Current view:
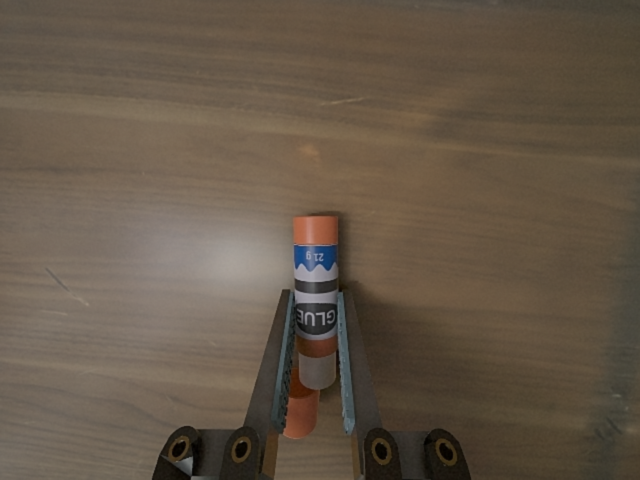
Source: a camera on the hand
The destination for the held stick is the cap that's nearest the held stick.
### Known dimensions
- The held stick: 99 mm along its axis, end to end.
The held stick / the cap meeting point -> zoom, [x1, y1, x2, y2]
[220, 250, 430, 460]
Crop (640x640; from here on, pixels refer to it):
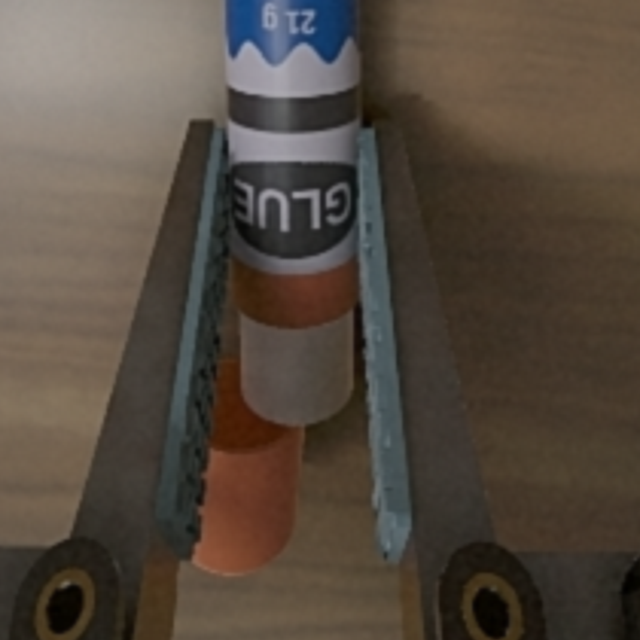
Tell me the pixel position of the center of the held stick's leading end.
(297, 381)
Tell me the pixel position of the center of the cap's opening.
(242, 400)
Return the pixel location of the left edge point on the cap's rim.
(184, 396)
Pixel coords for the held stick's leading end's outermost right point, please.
(352, 381)
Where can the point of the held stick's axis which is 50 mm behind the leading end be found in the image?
(294, 144)
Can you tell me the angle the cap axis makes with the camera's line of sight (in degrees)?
51.7 deg
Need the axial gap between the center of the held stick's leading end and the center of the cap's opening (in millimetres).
3 mm
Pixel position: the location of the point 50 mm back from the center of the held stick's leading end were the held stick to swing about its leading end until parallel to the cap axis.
(315, 144)
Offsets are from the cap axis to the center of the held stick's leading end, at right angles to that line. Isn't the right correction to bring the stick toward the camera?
Yes
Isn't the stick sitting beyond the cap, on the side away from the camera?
Yes
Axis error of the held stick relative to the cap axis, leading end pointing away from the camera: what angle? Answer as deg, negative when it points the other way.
0.6
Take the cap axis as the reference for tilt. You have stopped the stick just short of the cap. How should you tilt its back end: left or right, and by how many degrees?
Right, 4.8°
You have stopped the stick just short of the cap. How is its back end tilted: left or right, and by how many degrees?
Left, 4.8°
